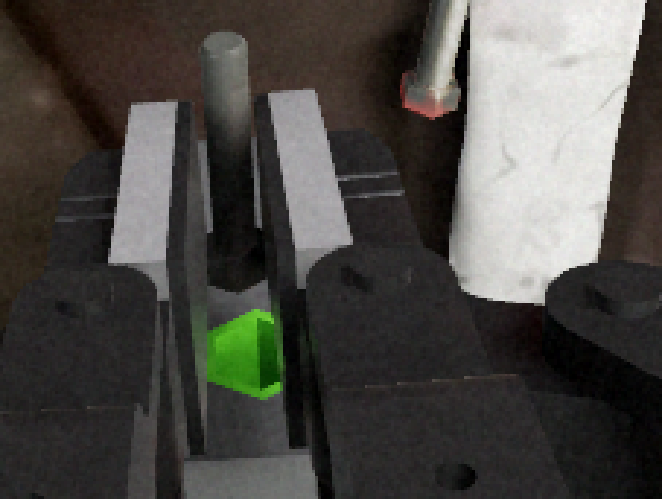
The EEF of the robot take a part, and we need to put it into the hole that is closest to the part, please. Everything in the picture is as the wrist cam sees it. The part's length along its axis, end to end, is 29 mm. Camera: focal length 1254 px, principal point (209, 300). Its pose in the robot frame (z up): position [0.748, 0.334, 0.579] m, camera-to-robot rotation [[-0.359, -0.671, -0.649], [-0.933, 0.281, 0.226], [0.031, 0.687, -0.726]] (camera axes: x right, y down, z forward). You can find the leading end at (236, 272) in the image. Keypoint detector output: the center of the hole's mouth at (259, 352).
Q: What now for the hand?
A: Swing the part's back end 6 deg to the near side, pivoting on its leading end. Shift the part 0.002 m right and 0.004 m to the far side. Then slide it straight in.
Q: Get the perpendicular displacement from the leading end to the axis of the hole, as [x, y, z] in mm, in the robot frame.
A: [-0.7, -2.3, -3.9]
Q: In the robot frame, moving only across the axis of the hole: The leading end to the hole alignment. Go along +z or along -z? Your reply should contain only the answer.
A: -z
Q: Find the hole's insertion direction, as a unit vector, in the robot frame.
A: [-0.95, 0.31, 0.00]
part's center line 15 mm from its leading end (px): (228, 164)
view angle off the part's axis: 54 deg
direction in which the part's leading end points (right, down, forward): [0.07, 0.79, 0.61]
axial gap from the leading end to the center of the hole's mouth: 0.018 m
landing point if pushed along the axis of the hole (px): (242, 375)
